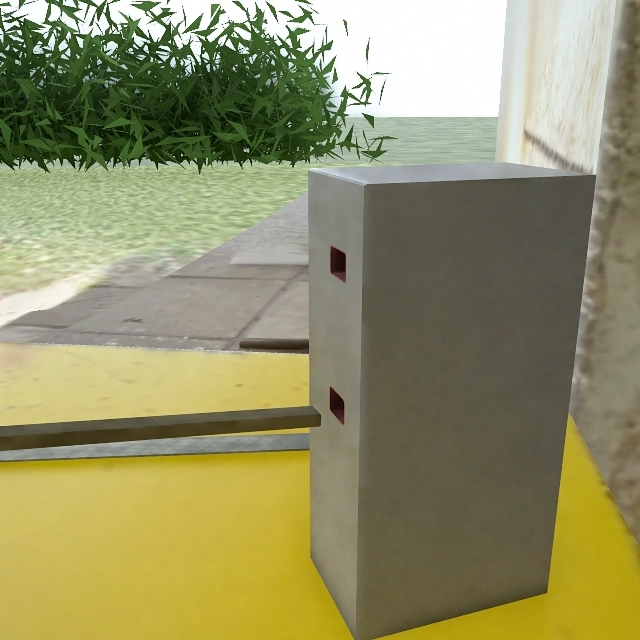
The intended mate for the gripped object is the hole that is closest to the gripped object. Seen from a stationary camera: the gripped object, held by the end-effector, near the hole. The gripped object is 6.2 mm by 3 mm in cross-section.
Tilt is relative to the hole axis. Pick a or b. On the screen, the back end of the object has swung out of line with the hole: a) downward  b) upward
b
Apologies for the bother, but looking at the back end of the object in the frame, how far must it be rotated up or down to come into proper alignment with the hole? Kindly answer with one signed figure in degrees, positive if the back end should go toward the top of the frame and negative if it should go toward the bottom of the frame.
-4.3°
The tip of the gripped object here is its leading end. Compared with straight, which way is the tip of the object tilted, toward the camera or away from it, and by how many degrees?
Away from the camera, 2.0°
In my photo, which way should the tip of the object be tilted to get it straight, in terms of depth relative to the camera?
Toward the camera
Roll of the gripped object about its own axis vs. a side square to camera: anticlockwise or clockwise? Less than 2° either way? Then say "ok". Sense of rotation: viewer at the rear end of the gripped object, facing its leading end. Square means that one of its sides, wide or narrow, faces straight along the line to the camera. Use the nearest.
Clockwise
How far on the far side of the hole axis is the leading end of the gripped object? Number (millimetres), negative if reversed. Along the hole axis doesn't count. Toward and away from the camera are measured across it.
-3.0
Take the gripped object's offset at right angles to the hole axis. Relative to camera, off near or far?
Near
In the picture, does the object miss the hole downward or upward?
It misses downward in the picture.
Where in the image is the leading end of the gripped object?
(317, 415)
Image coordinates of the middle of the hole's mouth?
(336, 405)
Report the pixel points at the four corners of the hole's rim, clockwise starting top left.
(329, 385), (344, 401), (344, 426), (329, 409)
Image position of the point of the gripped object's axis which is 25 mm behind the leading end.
(206, 423)
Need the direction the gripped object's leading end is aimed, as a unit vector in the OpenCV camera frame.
[0.94, -0.02, 0.34]
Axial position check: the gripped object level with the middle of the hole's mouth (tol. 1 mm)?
No
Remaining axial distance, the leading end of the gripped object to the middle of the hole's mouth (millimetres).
6.0 mm
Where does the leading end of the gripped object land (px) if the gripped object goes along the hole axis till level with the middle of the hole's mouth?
(342, 412)
